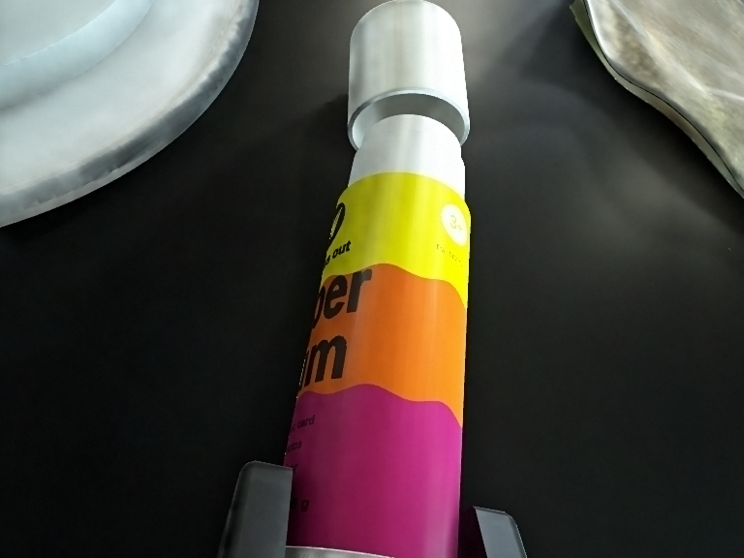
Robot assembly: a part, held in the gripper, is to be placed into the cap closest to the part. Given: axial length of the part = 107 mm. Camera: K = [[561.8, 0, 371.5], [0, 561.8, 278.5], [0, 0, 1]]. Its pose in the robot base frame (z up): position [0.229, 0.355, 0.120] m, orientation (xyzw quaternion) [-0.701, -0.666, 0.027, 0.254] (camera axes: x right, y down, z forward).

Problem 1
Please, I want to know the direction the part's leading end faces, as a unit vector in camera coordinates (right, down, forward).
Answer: [0.12, -0.83, 0.54]
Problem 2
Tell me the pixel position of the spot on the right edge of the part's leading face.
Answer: (461, 153)
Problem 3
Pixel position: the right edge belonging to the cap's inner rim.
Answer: (465, 129)
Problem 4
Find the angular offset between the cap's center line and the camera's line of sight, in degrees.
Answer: 51°
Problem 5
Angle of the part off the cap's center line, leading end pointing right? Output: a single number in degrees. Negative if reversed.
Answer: 7
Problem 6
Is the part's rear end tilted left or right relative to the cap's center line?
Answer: Left
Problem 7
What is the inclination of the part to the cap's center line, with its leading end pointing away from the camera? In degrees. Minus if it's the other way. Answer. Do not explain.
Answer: 9
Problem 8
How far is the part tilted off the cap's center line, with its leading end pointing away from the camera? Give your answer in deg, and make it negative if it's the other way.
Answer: 9
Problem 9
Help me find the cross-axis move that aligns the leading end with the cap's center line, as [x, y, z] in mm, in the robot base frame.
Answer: [0.1, 0.7, -2.9]
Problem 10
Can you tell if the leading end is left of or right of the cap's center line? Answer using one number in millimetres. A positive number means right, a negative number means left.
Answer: 0.4
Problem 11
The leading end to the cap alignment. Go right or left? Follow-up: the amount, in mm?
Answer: Left, 0.4 mm
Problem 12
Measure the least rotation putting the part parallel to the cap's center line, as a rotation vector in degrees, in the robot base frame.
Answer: [1, 6, 10]
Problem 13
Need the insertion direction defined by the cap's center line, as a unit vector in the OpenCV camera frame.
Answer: [0.00, -0.91, 0.41]
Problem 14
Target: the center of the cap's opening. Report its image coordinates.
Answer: (408, 132)
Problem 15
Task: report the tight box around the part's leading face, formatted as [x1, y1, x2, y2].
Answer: [361, 112, 461, 186]
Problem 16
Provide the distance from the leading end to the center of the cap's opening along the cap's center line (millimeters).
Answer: 8.2 mm
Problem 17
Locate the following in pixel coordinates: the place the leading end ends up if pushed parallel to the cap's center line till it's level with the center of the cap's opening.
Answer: (409, 124)
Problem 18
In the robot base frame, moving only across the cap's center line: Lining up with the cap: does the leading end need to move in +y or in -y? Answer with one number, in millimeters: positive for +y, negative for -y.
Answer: 0.7
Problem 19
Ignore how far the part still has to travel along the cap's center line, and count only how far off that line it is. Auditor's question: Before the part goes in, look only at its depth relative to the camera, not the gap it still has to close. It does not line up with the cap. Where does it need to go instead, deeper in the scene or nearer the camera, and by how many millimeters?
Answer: Deeper in the scene, 3.0 mm
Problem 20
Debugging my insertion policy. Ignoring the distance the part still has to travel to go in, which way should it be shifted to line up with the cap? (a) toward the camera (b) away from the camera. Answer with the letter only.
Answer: b
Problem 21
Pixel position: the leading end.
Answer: (410, 152)
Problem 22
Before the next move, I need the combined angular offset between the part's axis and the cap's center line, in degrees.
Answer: 11°
